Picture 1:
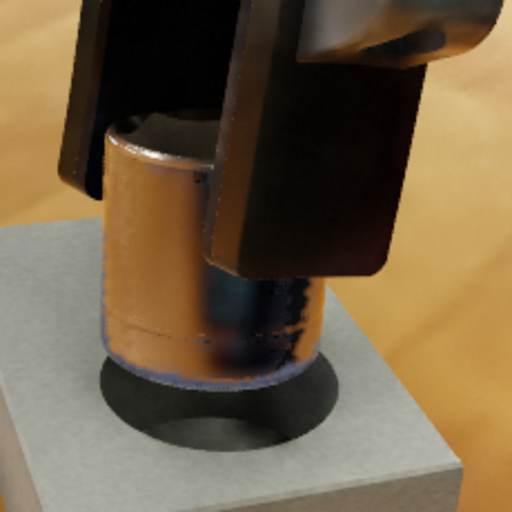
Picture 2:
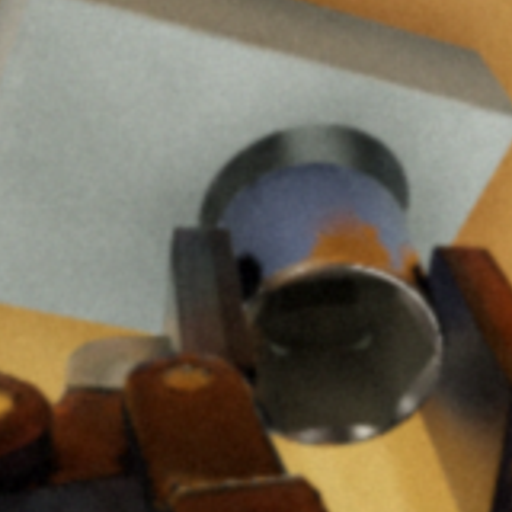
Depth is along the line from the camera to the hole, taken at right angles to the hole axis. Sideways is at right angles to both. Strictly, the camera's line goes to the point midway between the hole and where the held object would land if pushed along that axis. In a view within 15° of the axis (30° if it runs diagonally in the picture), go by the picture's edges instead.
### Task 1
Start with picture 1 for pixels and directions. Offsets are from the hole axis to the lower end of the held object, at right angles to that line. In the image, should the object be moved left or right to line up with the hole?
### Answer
Right

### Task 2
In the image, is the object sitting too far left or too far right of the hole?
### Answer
Left

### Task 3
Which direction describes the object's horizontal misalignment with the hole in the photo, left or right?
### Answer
Left

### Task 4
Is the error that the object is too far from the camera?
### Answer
No

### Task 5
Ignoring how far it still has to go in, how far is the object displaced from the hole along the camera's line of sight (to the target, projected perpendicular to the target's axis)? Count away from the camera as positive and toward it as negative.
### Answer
-0.9 mm

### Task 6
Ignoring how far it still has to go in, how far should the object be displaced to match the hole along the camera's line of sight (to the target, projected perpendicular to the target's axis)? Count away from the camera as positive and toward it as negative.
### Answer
+0.9 mm

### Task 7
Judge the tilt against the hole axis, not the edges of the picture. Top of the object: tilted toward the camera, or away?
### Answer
Away
